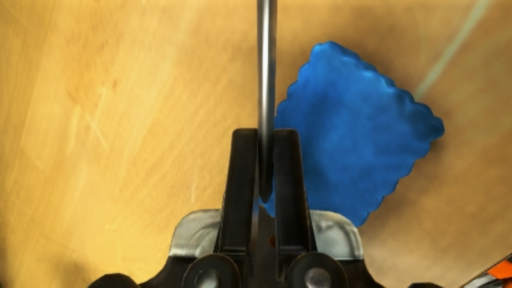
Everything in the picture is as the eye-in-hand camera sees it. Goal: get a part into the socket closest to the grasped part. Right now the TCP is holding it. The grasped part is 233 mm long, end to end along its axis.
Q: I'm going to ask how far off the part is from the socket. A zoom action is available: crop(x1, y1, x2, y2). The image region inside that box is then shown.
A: crop(150, 78, 360, 288)
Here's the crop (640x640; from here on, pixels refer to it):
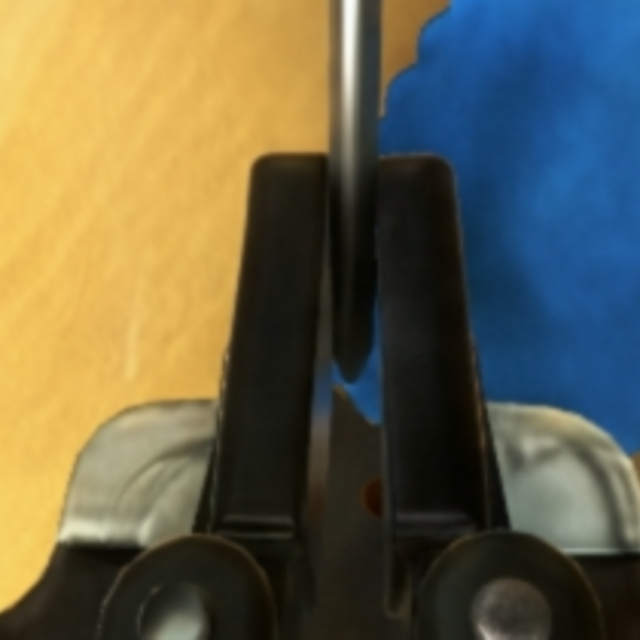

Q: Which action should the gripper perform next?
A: Swing the part's back end 6° closer to the camera, pivoting on its leading end. Shift the part 4.7 mm right and 4.4 mm farther from the camera. Then slide it straight in.

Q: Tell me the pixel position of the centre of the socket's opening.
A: [387, 497]

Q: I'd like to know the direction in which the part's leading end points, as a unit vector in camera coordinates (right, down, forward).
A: [0.03, 0.85, 0.53]

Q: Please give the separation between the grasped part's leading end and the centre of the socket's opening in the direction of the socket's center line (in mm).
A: 27.4

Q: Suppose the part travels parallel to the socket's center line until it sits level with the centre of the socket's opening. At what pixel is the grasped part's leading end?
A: [349, 525]
